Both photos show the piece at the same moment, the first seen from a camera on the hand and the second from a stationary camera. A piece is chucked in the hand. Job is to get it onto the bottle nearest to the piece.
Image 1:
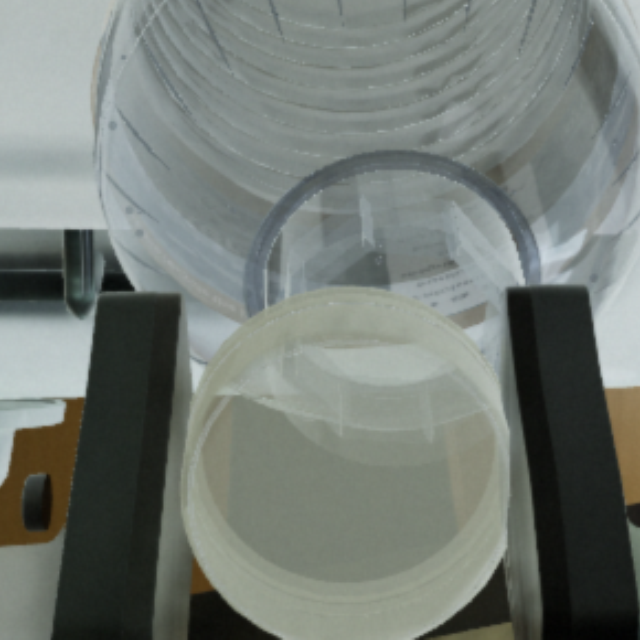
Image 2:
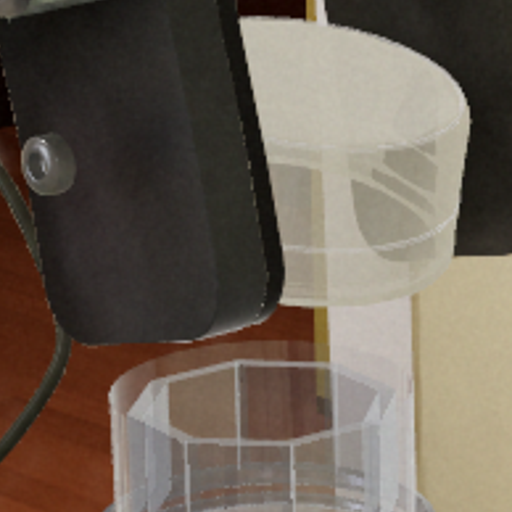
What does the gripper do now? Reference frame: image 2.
Tilt the piece's back end 9 degrees to the left and 10 degrees further from the camera, pivoting on its leading end. Shift the piece 2 mm to the left and 5 mm nearer to the camera. Then slide it straight on.
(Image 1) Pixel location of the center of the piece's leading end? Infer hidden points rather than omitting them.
x=349, y=444
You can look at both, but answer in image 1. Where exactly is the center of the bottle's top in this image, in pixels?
x=400, y=343
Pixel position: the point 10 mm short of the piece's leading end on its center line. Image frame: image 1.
x=350, y=483
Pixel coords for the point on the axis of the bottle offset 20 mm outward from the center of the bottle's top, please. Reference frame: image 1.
x=413, y=461
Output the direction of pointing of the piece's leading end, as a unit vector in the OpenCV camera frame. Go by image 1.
[-0.08, -0.17, 0.98]
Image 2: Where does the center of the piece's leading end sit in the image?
x=286, y=227
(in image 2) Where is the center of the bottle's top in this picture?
x=262, y=401
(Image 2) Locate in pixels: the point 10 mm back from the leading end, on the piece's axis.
x=302, y=116
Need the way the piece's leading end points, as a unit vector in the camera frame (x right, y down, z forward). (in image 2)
[-0.16, 0.88, 0.44]
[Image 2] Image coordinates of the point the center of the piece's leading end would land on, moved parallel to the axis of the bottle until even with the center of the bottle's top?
x=290, y=380
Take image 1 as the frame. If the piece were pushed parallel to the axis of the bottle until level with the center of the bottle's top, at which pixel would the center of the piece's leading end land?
x=344, y=367
